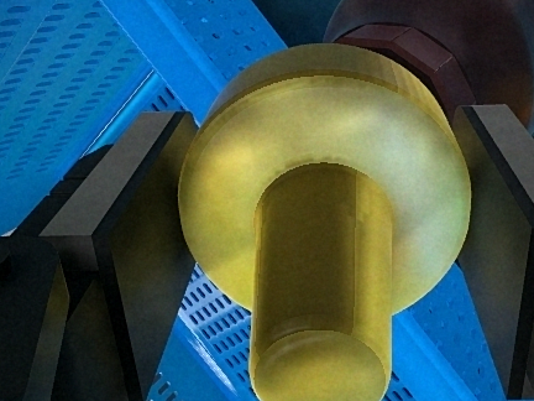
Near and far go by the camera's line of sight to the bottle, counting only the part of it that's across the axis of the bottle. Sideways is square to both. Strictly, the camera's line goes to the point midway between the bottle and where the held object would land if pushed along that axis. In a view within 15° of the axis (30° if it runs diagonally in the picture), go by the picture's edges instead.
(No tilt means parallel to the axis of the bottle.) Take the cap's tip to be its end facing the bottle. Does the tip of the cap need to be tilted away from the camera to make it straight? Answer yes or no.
no
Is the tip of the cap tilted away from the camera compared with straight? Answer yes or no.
yes
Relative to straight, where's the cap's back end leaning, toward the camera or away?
It's leaning toward the camera.
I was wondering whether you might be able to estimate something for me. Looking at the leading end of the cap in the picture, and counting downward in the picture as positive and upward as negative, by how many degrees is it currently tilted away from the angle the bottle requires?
-18°
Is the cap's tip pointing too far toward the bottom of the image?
No
